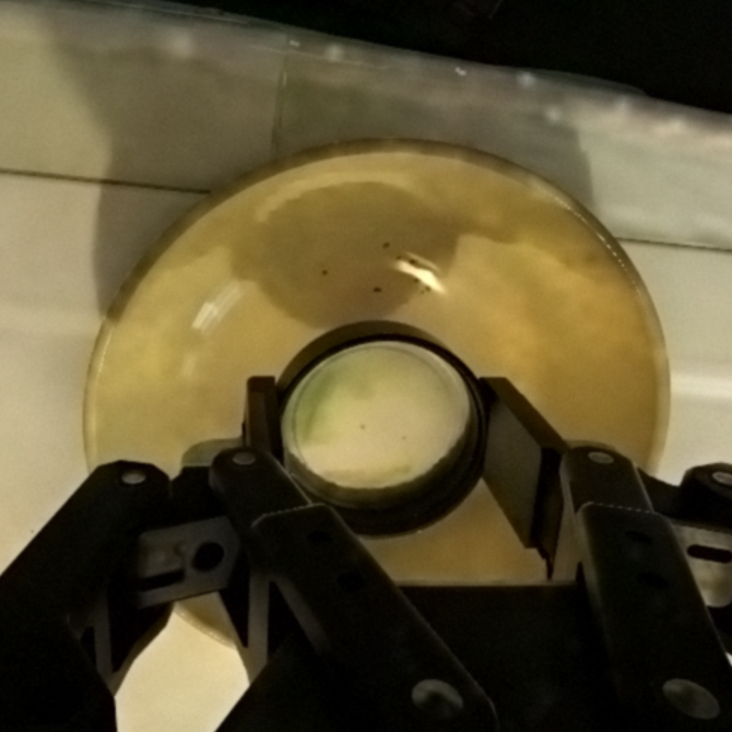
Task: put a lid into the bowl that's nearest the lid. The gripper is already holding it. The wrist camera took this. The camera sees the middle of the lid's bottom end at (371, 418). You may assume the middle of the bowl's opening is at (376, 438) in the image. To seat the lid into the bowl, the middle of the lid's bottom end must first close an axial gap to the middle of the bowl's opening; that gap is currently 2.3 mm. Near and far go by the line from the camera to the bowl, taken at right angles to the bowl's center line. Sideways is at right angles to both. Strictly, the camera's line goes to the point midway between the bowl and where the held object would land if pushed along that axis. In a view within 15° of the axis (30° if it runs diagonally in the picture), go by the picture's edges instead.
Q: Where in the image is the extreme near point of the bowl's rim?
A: (270, 174)
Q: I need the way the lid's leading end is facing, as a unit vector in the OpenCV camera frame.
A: [-0.03, -0.27, 0.96]
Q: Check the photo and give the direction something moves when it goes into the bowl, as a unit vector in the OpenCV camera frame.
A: [-0.01, -0.27, 0.96]
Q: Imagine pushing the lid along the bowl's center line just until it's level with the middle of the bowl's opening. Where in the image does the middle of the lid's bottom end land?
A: (369, 414)
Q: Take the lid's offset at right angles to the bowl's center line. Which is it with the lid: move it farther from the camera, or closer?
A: Move it farther from the camera, 6.5 mm.
